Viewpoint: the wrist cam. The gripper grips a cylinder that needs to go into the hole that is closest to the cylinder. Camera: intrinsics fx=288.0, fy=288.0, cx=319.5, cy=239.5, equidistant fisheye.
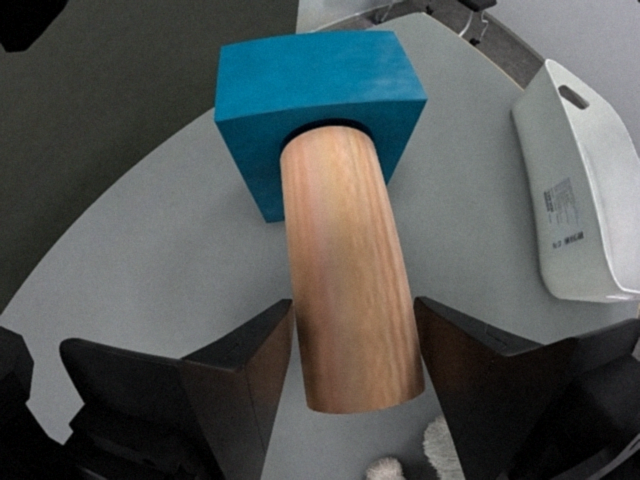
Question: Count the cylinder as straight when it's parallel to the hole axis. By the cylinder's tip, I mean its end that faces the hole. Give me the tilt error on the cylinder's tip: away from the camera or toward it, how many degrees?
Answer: Away from the camera, 5°
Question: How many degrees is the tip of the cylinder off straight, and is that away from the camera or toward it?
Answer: 5°, away from the camera
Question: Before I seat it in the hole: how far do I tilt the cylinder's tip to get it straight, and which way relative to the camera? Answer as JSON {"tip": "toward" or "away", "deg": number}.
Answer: {"tip": "toward", "deg": 5}
